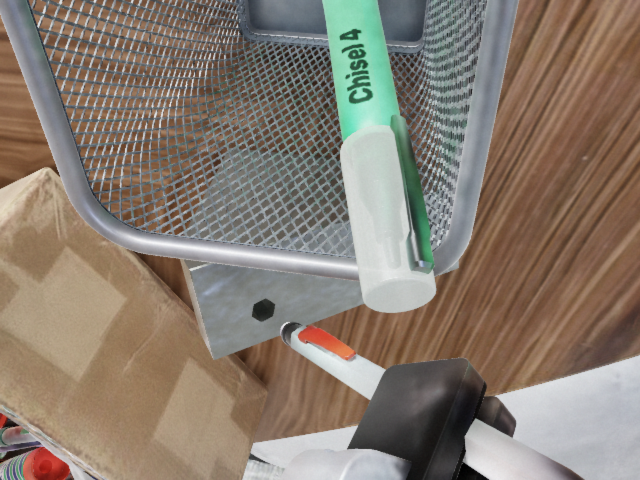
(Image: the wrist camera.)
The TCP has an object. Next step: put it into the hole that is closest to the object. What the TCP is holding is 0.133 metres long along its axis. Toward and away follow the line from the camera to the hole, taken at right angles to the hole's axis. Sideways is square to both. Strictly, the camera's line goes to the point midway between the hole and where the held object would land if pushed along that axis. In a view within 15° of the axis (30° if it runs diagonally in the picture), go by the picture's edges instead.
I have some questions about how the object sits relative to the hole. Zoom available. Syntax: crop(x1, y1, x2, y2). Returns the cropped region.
crop(180, 240, 360, 420)
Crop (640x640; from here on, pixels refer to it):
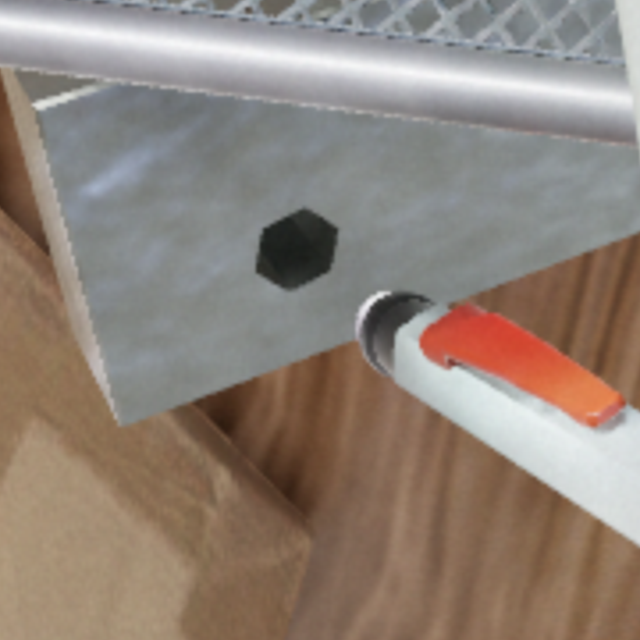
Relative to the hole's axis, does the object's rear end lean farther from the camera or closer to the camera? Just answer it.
closer
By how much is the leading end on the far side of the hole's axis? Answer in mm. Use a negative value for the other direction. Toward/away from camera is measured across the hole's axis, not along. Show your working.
Leading end at (386, 324), hole at (297, 250)
Gap along the axis ≈ 26.2 mm
Pushed straight in, it lands at (292, 202)
Its miss has a component of 40.6 px closer to the camera
Scale that way ≈ 8.15 px/mm
Offset = 40.6 / 8.15 = 5.0 mm
So: -5.0
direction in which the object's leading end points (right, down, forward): [-0.40, -0.07, 0.91]
